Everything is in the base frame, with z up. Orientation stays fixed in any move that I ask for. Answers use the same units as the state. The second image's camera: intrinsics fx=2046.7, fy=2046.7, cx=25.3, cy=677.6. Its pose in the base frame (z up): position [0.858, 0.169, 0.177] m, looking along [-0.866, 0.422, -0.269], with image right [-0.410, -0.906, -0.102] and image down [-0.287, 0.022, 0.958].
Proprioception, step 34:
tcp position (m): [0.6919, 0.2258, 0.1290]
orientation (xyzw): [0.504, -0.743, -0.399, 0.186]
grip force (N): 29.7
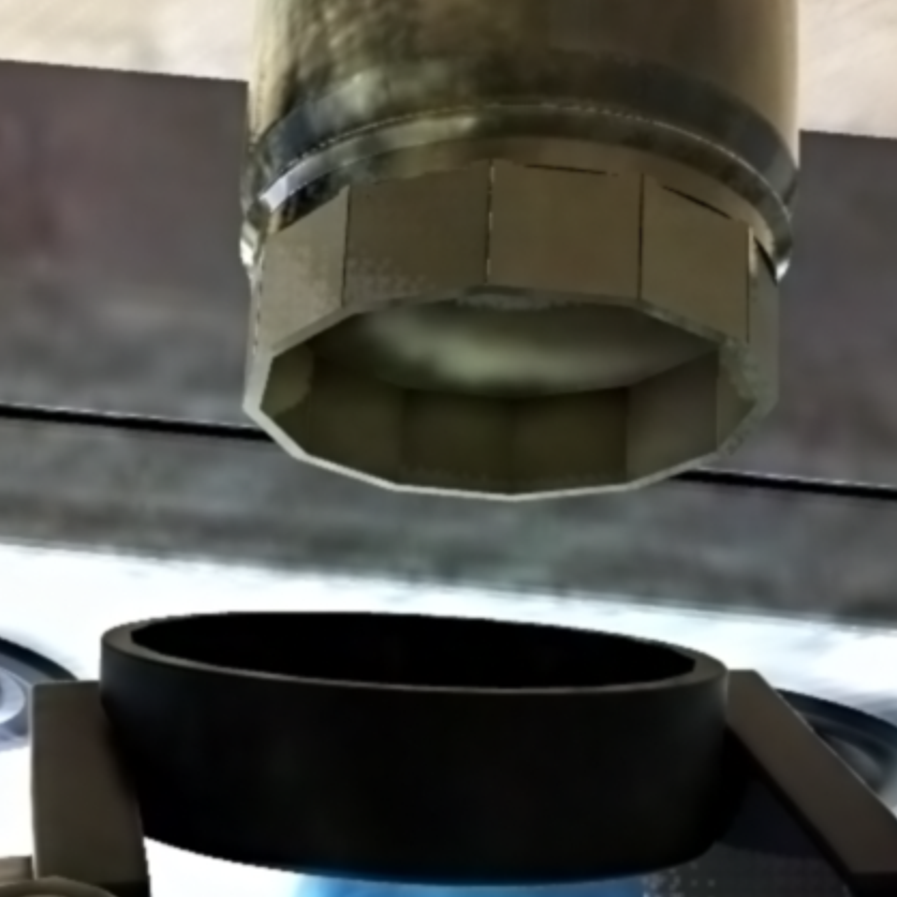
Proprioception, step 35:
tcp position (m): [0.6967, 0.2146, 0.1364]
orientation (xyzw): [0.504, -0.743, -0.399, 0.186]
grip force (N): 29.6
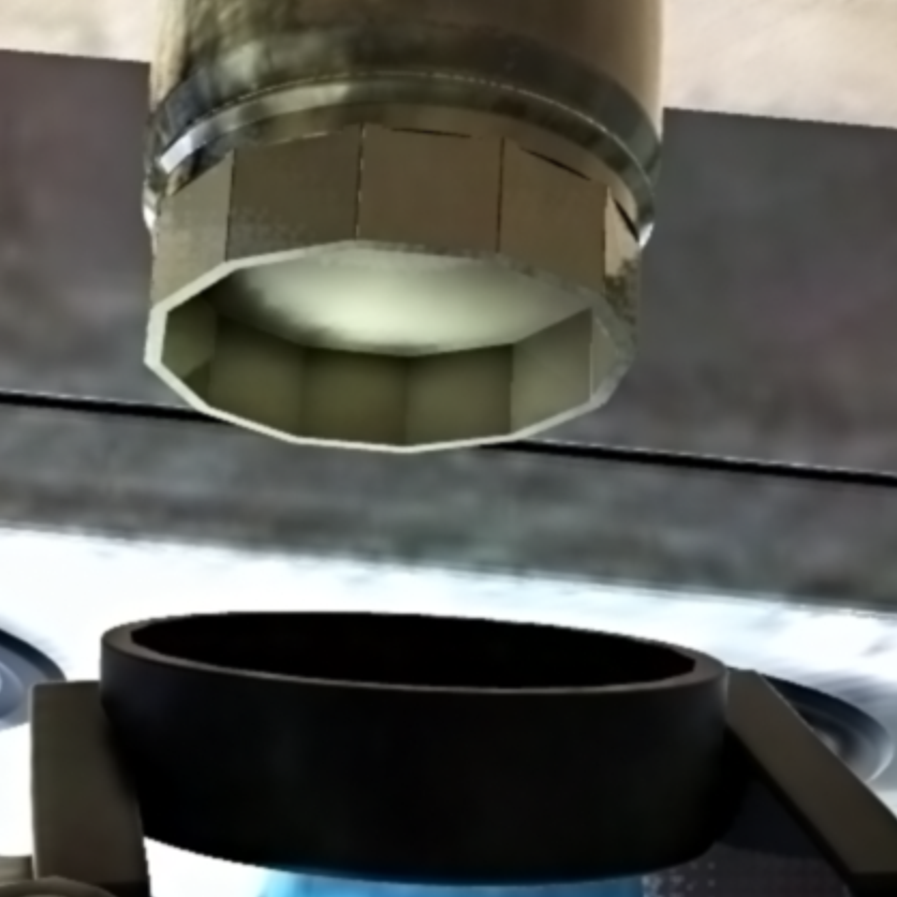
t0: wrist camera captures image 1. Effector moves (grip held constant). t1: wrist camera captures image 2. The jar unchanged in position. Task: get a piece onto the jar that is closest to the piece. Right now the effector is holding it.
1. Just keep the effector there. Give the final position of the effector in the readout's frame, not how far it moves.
[0.6967, 0.2146, 0.1364]

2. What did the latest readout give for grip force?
29.6 N
